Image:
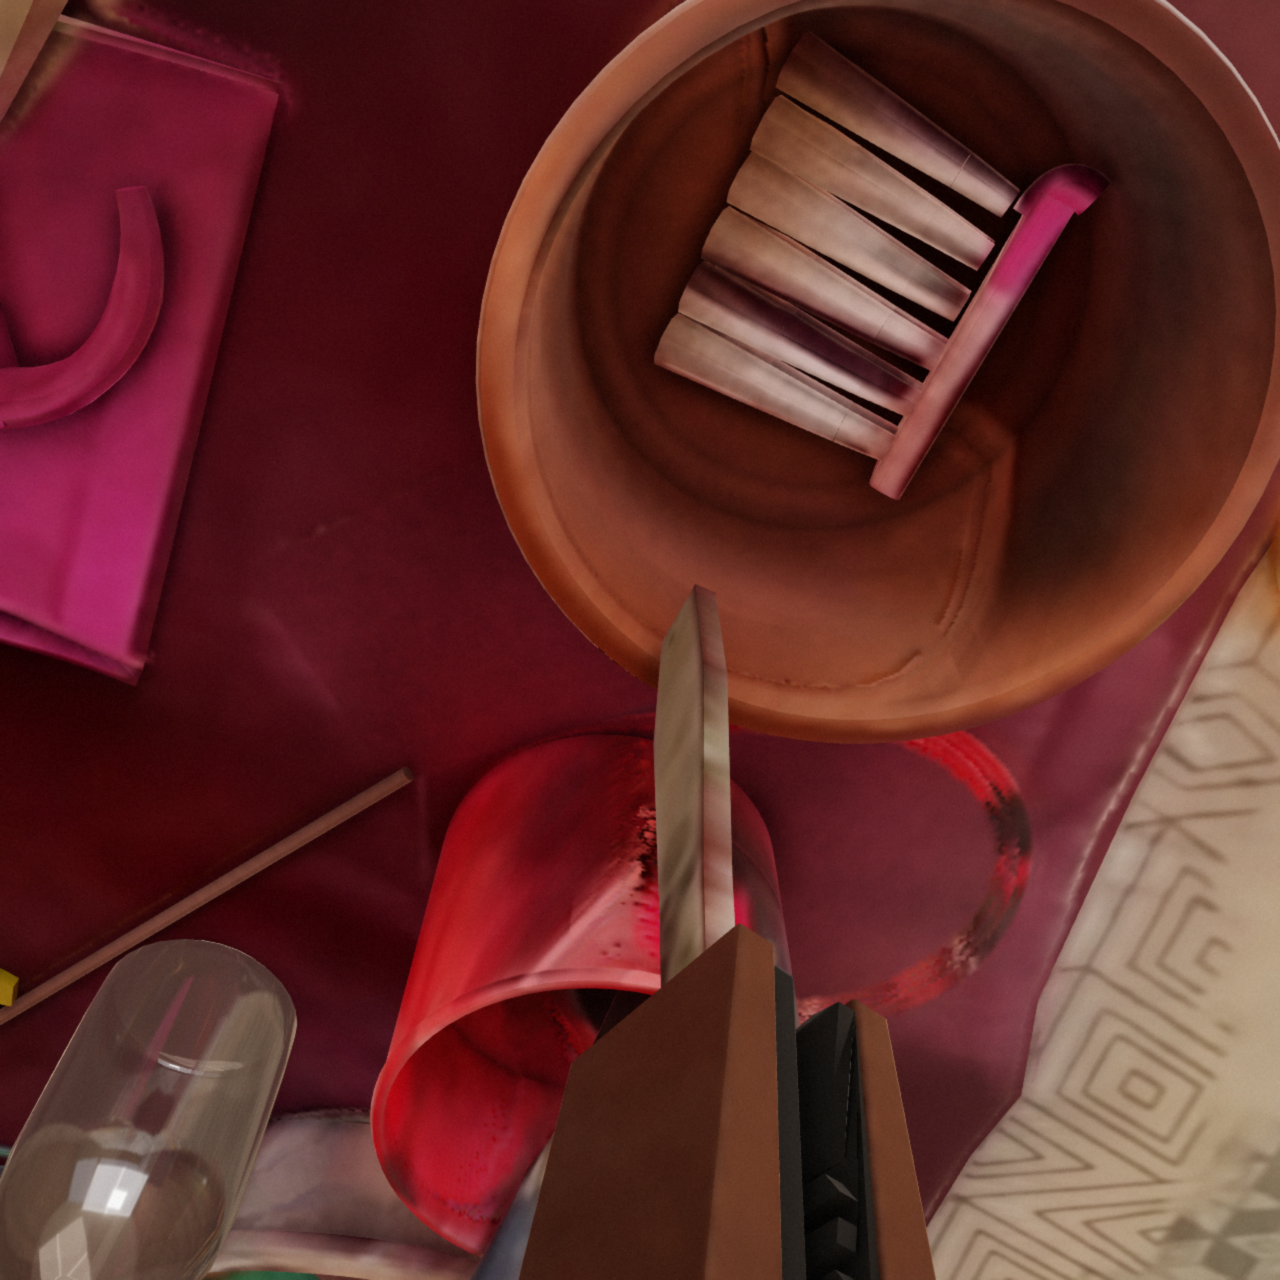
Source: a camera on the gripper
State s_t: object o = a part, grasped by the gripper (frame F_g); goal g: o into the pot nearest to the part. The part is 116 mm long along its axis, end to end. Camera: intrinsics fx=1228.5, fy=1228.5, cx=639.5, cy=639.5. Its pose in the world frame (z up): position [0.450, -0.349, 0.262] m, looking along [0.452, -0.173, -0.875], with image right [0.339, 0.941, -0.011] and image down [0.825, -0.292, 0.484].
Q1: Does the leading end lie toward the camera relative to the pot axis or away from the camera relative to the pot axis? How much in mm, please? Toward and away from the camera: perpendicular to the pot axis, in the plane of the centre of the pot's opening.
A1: Away, 26.2 mm
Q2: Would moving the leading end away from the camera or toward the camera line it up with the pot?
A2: Toward
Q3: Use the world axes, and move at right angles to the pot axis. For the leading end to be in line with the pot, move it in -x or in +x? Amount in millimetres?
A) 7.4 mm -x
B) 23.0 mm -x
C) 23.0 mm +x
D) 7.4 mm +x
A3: B
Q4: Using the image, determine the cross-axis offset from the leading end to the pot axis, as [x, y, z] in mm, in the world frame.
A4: [-23.0, 40.2, 0.0]
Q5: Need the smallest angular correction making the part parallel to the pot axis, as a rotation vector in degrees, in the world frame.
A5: [-1, 0, 0]
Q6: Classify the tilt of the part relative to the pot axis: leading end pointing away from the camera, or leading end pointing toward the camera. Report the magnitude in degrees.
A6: 0°
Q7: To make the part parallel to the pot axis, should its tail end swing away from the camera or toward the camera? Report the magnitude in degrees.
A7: 0°
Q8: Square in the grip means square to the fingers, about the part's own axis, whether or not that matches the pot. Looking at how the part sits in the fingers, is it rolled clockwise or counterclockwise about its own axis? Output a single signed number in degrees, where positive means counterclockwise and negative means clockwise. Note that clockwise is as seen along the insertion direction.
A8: 13
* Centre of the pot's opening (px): (887, 403)
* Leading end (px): (688, 617)
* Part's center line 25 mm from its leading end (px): (690, 697)
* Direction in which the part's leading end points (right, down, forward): [0.02, -0.49, 0.87]
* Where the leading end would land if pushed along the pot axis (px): (687, 606)
